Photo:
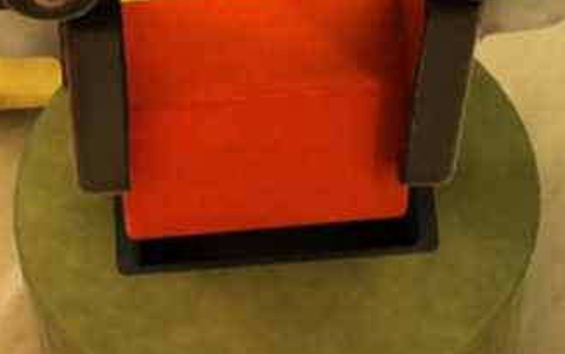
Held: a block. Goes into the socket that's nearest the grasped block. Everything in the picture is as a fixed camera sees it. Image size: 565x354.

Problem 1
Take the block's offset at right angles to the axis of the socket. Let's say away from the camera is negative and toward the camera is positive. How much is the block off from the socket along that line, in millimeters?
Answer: +2.2 mm
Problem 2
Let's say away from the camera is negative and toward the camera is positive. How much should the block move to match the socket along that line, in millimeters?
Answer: -2.2 mm
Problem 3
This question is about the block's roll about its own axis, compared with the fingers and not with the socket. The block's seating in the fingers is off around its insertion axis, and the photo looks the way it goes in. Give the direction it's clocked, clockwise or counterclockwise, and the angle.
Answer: counterclockwise, 2°
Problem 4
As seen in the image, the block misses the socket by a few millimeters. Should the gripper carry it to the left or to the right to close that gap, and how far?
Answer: To the right, 1.4 mm
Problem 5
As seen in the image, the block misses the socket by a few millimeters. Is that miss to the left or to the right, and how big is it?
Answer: To the left, 1.4 mm
